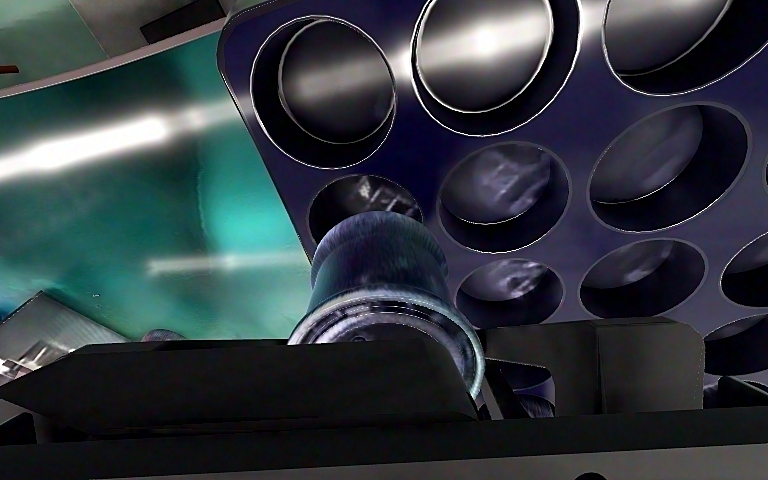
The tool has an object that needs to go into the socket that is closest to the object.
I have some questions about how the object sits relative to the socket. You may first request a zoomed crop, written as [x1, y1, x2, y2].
[270, 130, 570, 430]
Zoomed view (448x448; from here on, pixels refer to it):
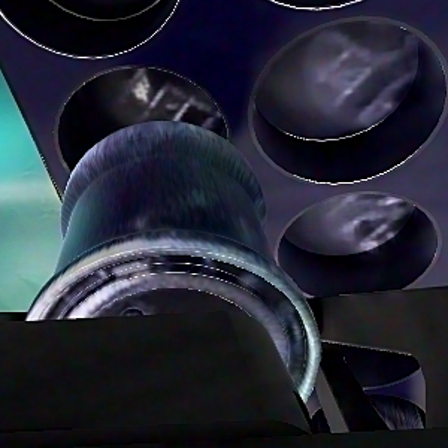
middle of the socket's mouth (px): (142, 145)
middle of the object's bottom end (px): (163, 210)
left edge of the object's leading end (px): (65, 196)
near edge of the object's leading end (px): (181, 120)
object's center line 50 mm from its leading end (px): (167, 307)
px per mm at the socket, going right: 2.3
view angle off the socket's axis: 34°
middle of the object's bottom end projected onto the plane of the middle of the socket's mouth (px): (173, 146)

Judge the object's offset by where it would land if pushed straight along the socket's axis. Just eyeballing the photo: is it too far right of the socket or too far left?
It's too far right.

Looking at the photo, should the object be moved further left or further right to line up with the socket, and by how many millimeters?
Further left, 13.0 mm

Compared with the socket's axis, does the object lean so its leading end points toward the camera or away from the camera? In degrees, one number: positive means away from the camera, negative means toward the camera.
+10

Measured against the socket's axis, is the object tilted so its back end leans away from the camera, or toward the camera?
toward

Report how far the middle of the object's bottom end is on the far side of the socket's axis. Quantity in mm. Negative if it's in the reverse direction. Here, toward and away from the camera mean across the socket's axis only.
-2.6

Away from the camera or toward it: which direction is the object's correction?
Away from the camera.

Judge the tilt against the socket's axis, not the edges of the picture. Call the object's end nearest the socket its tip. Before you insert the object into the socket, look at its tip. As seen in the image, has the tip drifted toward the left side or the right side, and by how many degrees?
The left side, 5 degrees

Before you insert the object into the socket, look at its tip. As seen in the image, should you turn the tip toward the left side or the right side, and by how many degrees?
The right side, 5 degrees
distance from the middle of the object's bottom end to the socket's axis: 13.2 mm
